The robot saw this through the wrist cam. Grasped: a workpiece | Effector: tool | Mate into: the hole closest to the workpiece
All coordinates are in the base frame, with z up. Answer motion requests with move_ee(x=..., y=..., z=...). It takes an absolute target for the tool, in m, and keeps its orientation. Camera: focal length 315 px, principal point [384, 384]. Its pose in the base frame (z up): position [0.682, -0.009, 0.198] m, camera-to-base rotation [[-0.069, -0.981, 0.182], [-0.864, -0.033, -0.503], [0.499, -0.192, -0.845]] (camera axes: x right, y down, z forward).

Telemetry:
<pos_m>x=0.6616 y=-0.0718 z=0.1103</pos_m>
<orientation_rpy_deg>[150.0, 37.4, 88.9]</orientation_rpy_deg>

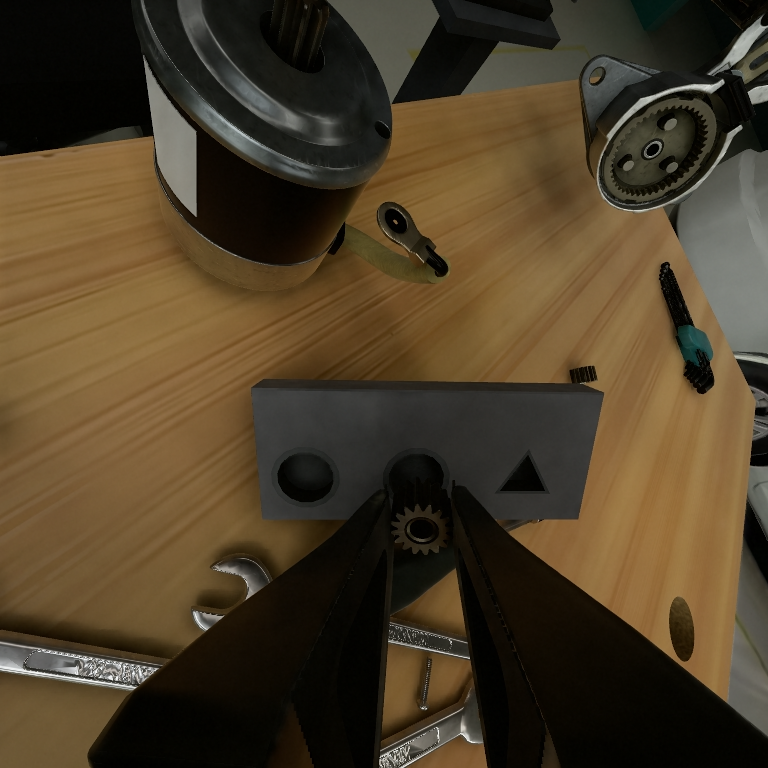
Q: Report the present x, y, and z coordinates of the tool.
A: x=0.6616 y=-0.0718 z=0.1103
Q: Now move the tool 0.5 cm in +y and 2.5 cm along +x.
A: move_ee(x=0.6866, y=-0.0668, z=0.1103)
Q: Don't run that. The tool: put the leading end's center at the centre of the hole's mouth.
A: move_ee(x=0.6673, y=-0.0779, z=0.0999)
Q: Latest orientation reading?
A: [150.0, 37.4, 88.9]
